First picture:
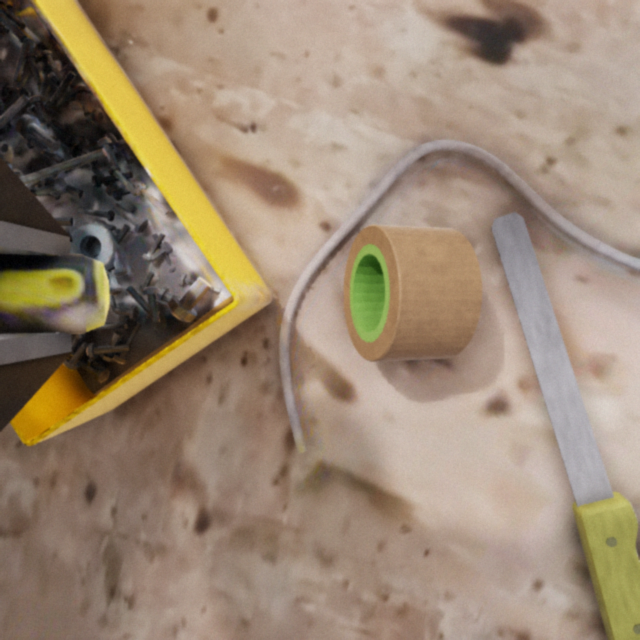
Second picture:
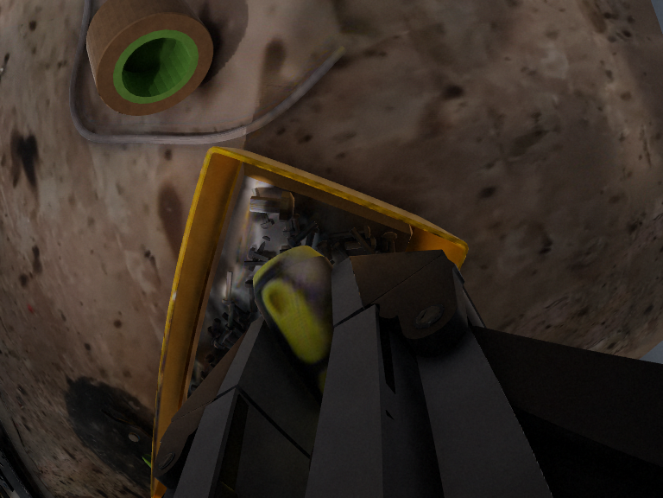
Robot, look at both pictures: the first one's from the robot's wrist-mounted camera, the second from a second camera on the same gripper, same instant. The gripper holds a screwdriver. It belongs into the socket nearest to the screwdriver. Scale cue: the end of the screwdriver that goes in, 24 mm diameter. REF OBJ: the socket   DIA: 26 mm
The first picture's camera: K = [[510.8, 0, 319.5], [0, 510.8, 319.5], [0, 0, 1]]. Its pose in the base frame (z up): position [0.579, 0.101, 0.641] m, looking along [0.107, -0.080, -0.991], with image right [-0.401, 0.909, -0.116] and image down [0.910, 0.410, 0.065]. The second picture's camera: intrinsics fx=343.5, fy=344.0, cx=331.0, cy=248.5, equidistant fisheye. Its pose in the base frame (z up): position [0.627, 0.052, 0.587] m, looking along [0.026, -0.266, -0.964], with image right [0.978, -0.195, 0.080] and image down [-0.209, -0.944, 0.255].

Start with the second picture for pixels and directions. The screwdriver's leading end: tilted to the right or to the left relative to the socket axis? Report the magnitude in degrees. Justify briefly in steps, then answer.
Leading end at (279, 261)
20 mm back along its center line: (316, 320)
If it were straight, that would be at (317, 320)
The difference has a component of 1.8 px to the left
At about 3.63 px/mm, that's 1.8 / 3.63 = 0.5 mm
Its back end leans asin(0.5 / 20) = 1° that way, so its leading end points to the right
Final answer: 1° right

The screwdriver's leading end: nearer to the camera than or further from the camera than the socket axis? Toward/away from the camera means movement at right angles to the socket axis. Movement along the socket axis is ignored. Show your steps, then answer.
The second picture: leading end at (279, 261), socket at (156, 68)
The first picture: leading end at (108, 294), socket at (367, 293)
Let g be the gap along the axis, d the offset away from the second picture's camera, and s the offset to the right in the second picture
s ≈ 3.8 mm
In the second picture it looks 60.4 mm out along the axis: 0.62 g + 0.78 d - 0.02 s = 60.4
In the first picture it looks 79.0 mm out along the axis: 0.91 g + 0.39 d + 0.11 s = 79.0
Solving: g = 80.6 mm, d = 13.5 mm
Final answer: Further

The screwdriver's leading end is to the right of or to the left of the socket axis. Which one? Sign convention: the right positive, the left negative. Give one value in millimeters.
3.8

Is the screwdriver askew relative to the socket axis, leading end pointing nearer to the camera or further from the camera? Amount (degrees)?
5° further

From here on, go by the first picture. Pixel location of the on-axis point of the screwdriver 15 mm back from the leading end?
(53, 294)

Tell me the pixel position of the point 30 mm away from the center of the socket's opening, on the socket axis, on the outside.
(279, 293)

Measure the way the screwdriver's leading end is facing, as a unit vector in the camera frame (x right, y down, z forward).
[0.91, -0.02, 0.41]

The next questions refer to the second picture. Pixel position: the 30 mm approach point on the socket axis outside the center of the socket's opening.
(183, 121)

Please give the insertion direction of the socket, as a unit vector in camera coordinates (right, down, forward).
[-0.55, -0.82, 0.18]

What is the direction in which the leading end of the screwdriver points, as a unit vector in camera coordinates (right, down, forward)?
[-0.53, -0.80, 0.28]

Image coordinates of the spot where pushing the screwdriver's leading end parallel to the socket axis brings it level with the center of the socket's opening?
(177, 86)

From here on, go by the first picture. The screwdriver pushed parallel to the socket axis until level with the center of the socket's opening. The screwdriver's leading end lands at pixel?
(352, 293)
